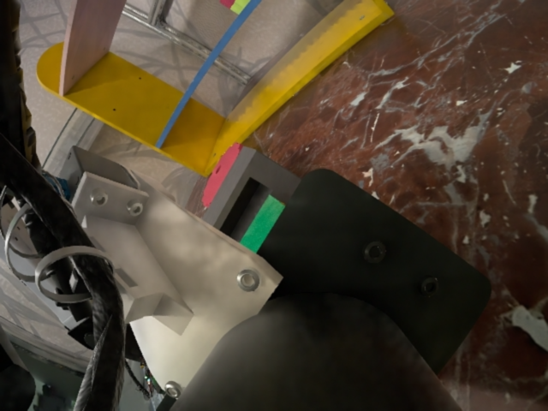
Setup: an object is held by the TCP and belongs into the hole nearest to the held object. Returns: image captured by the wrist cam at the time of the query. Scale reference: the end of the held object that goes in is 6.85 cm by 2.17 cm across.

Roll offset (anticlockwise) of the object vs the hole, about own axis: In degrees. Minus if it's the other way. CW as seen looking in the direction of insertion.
-1

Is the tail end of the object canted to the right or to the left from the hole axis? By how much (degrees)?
0°

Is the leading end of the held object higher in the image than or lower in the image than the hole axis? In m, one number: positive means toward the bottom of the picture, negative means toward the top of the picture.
0.012

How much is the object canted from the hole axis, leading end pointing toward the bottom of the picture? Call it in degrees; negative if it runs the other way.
0
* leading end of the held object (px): (258, 231)
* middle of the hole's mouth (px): (241, 218)
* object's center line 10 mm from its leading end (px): (261, 236)
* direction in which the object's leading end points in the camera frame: [-0.37, -0.28, 0.88]
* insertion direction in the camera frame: [-0.37, -0.28, 0.88]
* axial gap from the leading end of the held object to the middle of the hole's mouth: 0.009 m
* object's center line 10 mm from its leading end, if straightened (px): (261, 236)
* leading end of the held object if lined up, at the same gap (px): (244, 221)
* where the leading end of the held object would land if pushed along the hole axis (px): (255, 228)
